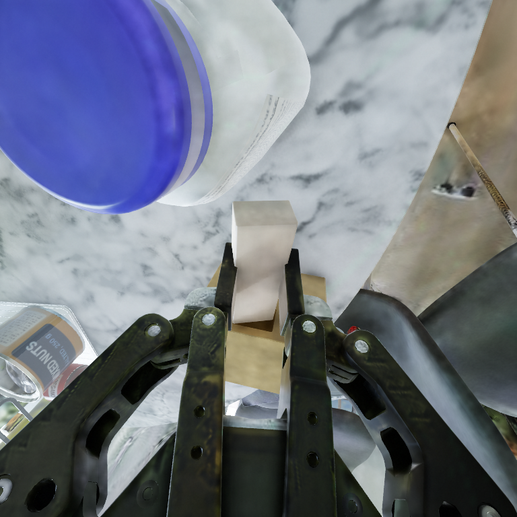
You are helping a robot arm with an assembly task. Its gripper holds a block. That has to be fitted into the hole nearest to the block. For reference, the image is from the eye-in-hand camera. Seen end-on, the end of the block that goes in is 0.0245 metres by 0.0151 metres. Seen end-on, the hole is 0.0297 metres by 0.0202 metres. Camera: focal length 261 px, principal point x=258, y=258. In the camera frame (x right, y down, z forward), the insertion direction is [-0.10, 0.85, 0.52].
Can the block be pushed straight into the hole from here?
Not yet. Swing the block's tail end 16° further from the camera, pivoting on its leading end. Twist it 21° clockwise, as seen from its tail end. Then guide it straight in.
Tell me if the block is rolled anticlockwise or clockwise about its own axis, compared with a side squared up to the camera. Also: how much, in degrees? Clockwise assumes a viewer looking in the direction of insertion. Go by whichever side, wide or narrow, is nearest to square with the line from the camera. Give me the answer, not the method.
Anticlockwise, 15°
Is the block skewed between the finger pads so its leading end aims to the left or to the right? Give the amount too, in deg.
0°
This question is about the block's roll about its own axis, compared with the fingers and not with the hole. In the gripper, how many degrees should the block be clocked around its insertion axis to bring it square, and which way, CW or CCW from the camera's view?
11° CW
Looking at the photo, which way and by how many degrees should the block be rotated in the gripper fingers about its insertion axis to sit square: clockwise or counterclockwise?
clockwise, 11°
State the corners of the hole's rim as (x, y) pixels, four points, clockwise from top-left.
x=232, y=300, x=276, y=309, x=272, y=332, x=223, y=321
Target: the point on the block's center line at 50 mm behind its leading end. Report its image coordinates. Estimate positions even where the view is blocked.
x=258, y=256
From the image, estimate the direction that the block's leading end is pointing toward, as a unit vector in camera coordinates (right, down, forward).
[-0.09, 0.67, 0.74]
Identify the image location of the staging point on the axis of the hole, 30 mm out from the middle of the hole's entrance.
x=255, y=276
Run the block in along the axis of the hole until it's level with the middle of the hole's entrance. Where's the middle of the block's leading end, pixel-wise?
x=250, y=315
